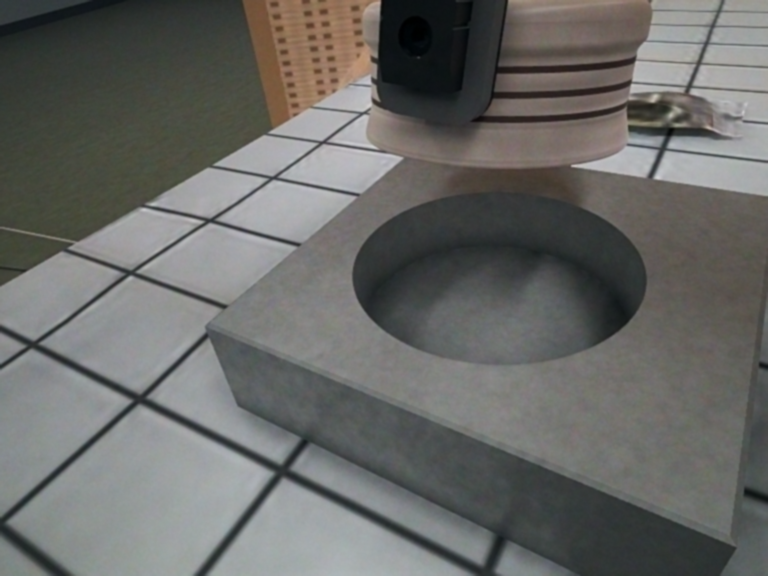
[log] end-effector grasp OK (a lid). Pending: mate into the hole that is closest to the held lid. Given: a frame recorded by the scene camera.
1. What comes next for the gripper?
Swing the lid's rear end 3° to the left and 11° toward the viewer, pivoting on its leading end. Shift the lid 0.9 mm to the right and 30.6 mm toward the viewer. Then push it straight in.
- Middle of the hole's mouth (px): x=492, y=261
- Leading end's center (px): x=491, y=134
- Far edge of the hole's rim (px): x=493, y=192
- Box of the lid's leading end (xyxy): [366, 111, 627, 169]
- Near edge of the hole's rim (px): x=490, y=364
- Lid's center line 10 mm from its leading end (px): x=494, y=93
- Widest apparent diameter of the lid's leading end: 260 px
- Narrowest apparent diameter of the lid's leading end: 58 px
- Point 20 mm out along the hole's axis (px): x=494, y=184
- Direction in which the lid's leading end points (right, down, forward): [0.02, 0.88, 0.47]
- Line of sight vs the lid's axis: 78°
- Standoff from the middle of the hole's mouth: 18.0 mm
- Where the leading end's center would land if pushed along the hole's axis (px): x=490, y=196
